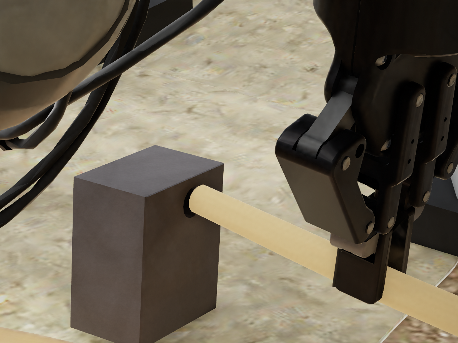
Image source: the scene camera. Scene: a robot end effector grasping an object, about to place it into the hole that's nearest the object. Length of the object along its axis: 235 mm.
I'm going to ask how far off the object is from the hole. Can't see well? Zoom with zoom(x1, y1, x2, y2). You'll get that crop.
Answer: zoom(160, 120, 320, 280)
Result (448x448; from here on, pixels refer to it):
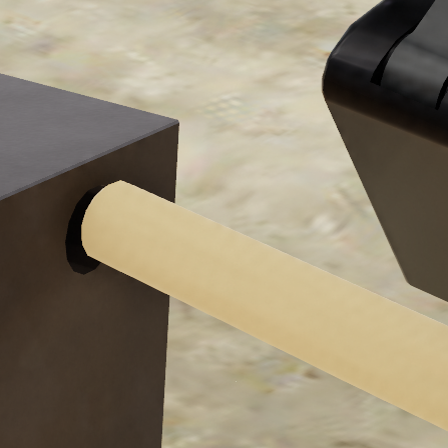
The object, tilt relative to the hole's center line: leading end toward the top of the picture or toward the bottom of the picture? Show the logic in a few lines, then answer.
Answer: Leading end at (102, 216)
50 mm back along its center line: (348, 323)
If it were straight, that would be at (359, 288)
The difference has a component of 36.7 px toward the bottom of the picture
At about 6.22 px/mm, that's 36.7 / 6.22 = 5.9 mm
Its rear end leans asin(5.9 / 50) = 7° that way, so its leading end points toward the top of the picture
Answer: Up
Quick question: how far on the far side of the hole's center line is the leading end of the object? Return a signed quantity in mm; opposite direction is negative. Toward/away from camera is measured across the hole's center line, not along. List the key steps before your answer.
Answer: Leading end at (102, 216), hole at (92, 229)
Gap along the axis ≈ 2.9 mm
Pushed straight in, it lands at (88, 212)
Its miss has a component of 8.5 px nearer to the camera
Scale that way ≈ 3.13 px/mm
Offset = 8.5 / 3.13 = 2.7 mm
Answer: -2.7
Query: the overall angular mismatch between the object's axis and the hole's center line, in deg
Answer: 7°
